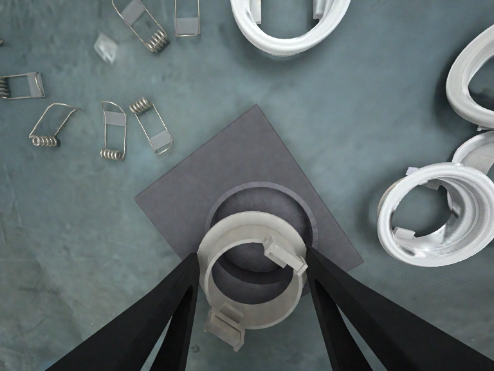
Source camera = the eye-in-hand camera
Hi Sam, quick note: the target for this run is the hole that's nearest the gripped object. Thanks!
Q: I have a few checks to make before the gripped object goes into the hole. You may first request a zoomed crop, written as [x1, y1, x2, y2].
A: [120, 120, 370, 370]
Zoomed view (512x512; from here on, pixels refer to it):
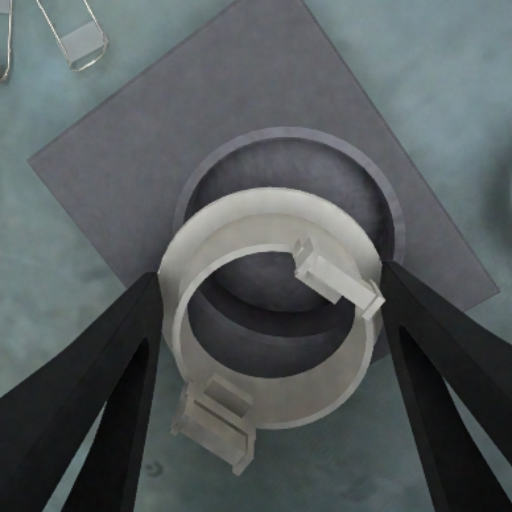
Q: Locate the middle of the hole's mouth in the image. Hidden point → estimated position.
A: (286, 241)
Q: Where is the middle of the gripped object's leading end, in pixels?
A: (270, 297)
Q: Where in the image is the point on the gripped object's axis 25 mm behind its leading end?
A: (274, 361)
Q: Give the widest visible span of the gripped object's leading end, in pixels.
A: 229 px
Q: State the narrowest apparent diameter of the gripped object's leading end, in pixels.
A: 213 px
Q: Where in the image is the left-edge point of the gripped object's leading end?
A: (156, 292)
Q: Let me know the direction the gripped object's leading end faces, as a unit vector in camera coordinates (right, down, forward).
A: [0.00, -0.14, 0.99]
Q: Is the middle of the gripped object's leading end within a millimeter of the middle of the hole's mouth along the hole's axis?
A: No
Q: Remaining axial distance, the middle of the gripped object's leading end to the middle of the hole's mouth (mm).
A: 15 mm
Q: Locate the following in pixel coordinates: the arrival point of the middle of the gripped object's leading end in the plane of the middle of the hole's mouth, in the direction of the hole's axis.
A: (273, 270)
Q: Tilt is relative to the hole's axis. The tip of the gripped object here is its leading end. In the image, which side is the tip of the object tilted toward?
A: Left
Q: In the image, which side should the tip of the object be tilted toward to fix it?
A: Right
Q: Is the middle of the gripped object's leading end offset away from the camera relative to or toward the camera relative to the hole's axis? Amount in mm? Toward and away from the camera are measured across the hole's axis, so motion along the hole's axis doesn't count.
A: Away, 10 mm
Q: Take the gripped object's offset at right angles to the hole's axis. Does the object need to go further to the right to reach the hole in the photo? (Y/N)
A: Y
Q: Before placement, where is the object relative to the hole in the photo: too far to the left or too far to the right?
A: It's too far to the left.
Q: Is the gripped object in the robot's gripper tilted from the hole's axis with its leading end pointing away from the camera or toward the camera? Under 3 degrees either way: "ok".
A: ok
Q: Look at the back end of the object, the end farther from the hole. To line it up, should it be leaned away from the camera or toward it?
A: Away
